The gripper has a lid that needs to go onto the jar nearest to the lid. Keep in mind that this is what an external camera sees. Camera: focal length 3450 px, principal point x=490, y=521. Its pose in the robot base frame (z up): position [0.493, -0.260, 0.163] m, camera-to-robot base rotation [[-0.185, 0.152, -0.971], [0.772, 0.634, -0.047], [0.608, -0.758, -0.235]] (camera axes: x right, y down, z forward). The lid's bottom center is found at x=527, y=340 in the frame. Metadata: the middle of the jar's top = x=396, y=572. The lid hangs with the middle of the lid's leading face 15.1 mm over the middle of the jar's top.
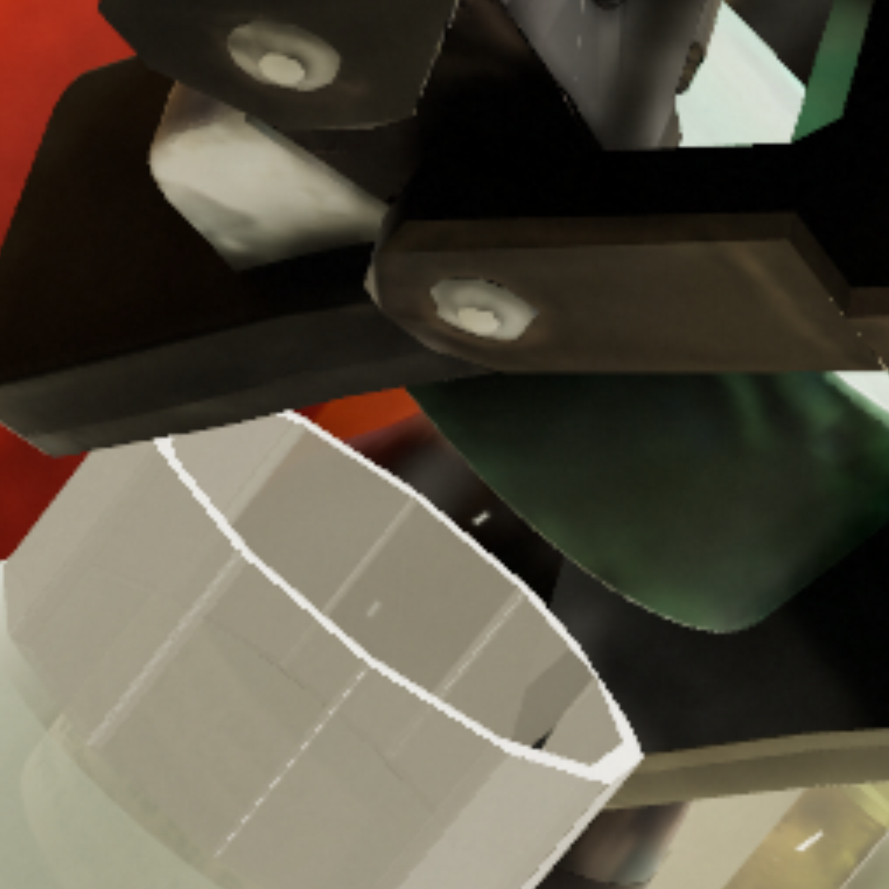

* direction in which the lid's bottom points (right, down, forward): [-0.71, 0.59, 0.38]
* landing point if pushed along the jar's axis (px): x=369, y=539
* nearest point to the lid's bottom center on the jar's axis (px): x=556, y=371

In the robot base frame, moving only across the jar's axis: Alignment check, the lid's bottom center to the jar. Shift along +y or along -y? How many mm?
+y, 2.5 mm

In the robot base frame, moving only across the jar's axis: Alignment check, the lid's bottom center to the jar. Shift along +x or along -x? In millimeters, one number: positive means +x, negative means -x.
1.9

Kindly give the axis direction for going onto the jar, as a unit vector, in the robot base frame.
[0.00, 0.00, -1.00]

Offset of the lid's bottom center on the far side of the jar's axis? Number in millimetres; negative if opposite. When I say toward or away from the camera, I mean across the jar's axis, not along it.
2.1

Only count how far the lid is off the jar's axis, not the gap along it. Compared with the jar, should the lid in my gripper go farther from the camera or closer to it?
It should go closer to the camera.

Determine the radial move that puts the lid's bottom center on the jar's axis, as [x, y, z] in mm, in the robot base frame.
[1.9, 2.5, 0.0]

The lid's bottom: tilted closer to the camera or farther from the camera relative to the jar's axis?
farther

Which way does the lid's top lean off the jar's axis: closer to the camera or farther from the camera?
closer
